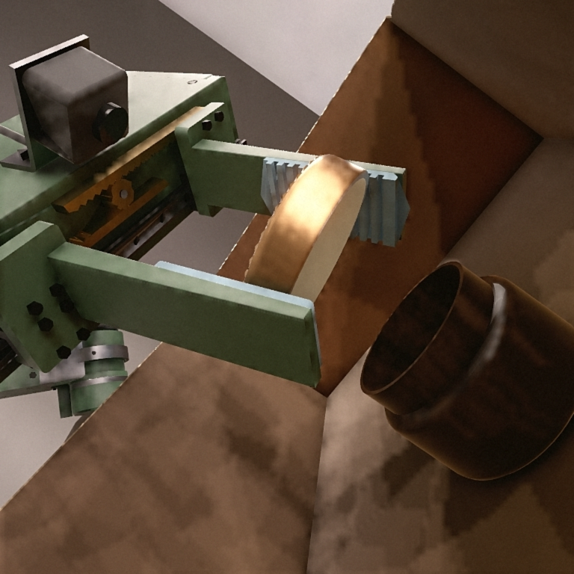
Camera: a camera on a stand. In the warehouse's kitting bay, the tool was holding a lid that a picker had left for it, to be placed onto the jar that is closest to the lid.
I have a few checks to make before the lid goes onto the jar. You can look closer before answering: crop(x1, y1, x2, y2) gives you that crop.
crop(240, 120, 560, 440)
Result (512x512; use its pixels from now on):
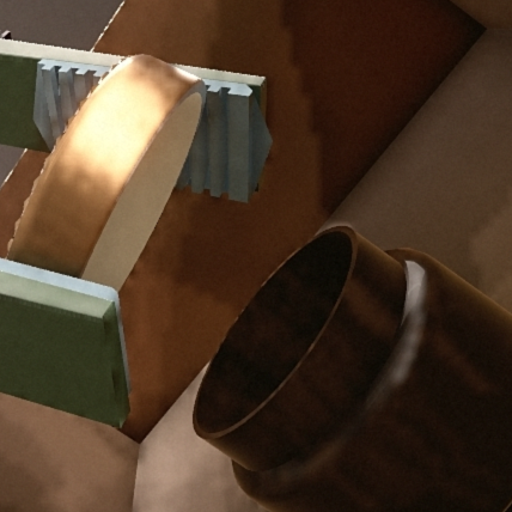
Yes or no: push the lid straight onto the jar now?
No. Tilt the lid's tail end 7.6 degrees up in the image and 14.1 degrees closer to the camera, pivoting on its leading end. Move the lid 1.5 mm down in the image and 3.0 mm farther from the camera. Then push it straight on.
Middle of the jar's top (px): (268, 330)
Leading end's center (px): (134, 226)
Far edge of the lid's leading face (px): (152, 234)
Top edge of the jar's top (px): (345, 224)
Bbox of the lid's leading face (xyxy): [55, 80, 207, 362]
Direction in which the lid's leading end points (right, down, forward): [0.87, 0.46, -0.19]
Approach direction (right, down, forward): [0.82, 0.57, 0.06]
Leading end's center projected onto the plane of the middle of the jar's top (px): (277, 326)
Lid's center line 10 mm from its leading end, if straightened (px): (88, 193)
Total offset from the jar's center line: 3.4 mm
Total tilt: 15.9 degrees
